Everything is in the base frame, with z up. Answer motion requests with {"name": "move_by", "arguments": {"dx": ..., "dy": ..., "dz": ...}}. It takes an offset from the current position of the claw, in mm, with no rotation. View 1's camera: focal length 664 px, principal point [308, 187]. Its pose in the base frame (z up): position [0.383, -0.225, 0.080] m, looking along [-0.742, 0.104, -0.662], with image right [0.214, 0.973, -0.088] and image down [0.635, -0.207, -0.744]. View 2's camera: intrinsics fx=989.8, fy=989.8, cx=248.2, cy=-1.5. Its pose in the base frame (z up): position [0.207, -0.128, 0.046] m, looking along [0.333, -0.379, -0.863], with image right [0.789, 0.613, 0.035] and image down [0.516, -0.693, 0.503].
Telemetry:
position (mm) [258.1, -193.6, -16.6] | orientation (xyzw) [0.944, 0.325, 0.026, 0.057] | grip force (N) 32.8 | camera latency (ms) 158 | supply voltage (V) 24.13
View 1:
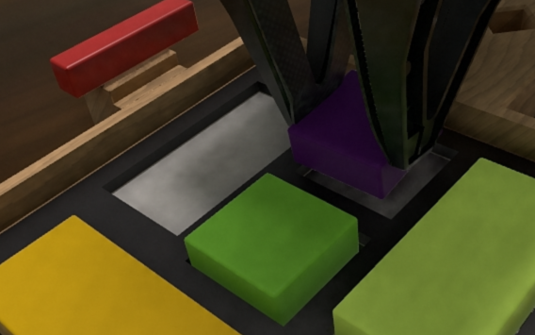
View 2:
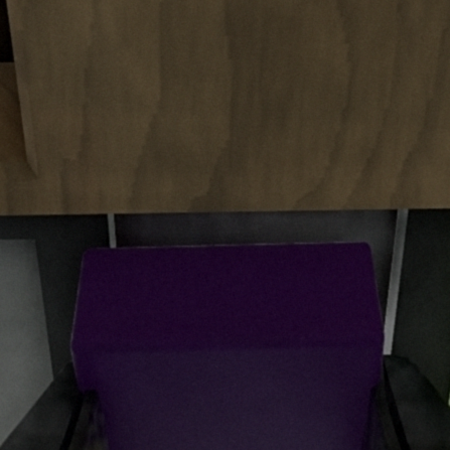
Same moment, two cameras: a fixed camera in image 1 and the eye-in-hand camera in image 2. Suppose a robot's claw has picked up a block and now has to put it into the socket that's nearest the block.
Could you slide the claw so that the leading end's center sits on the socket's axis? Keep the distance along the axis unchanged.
{"name": "move_by", "arguments": {"dx": 2.6, "dy": 1.3, "dz": 0.0}}
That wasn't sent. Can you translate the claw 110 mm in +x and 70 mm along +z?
{"name": "move_by", "arguments": {"dx": 110.0, "dy": 0.0, "dz": 70.0}}
